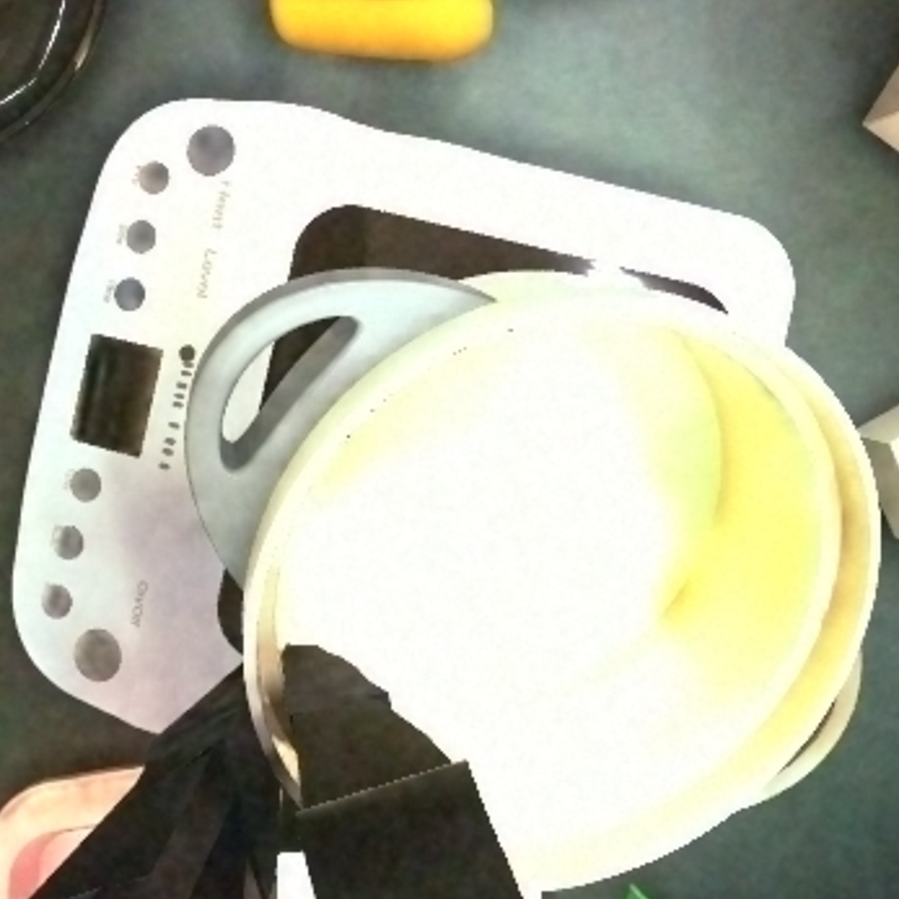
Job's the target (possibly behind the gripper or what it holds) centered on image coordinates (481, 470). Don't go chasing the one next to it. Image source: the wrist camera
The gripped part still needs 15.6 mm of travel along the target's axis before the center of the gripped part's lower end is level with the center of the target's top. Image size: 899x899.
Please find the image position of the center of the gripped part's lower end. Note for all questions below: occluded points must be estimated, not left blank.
(489, 479)
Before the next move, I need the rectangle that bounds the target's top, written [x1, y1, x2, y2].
[122, 94, 812, 819]
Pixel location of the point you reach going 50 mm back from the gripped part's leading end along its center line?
(572, 603)
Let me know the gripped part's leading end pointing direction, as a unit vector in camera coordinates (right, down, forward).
[-0.21, -0.26, 0.94]
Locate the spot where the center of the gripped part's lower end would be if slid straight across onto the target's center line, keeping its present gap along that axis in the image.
(493, 483)
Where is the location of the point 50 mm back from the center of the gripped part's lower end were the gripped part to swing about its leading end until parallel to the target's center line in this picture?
(547, 538)
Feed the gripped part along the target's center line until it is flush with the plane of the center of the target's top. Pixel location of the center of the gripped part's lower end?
(477, 466)
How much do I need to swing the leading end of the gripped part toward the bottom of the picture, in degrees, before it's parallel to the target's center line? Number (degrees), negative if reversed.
+14
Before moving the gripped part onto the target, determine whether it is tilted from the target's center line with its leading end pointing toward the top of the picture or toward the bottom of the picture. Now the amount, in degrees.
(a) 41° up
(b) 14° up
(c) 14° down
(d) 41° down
b
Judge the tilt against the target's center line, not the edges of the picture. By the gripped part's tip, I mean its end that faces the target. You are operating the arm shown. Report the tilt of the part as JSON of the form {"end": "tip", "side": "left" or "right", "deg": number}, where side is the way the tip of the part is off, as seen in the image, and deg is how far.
{"end": "tip", "side": "left", "deg": 6}
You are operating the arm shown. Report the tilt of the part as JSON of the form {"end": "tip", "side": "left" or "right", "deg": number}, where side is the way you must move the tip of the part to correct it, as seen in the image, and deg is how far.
{"end": "tip", "side": "right", "deg": 6}
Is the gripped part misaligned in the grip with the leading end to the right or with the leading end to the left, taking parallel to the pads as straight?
Left
